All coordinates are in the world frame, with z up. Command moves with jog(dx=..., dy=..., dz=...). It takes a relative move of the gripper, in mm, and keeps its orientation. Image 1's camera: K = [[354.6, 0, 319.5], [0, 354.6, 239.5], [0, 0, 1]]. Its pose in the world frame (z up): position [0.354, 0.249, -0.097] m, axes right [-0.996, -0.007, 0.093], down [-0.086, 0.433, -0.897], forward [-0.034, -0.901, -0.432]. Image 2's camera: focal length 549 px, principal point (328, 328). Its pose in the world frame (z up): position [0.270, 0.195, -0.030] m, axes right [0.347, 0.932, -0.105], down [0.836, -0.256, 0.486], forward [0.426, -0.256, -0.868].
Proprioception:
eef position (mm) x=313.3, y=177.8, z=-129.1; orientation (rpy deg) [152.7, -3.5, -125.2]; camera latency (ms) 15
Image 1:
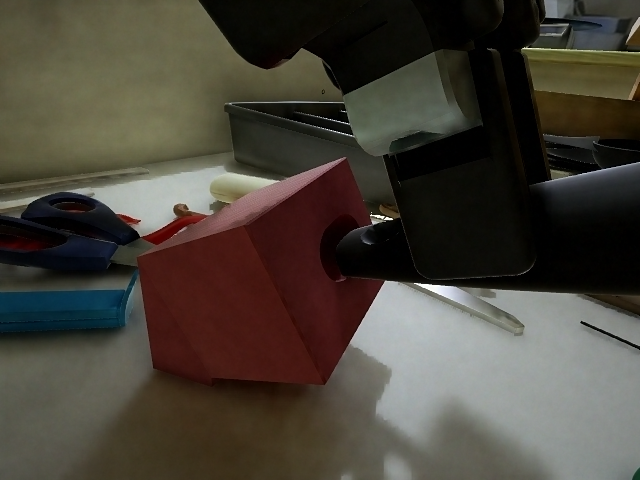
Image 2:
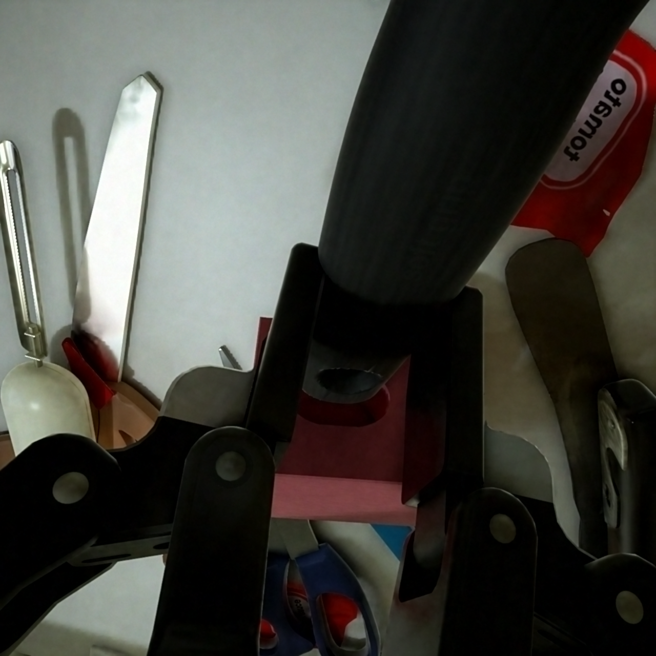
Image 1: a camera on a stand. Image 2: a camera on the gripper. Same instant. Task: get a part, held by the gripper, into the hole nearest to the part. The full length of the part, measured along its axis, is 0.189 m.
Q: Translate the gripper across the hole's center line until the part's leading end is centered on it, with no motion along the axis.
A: jog(dx=1.6, dy=0.6, dz=2.0)
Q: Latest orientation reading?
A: [152.7, -3.5, -125.2]
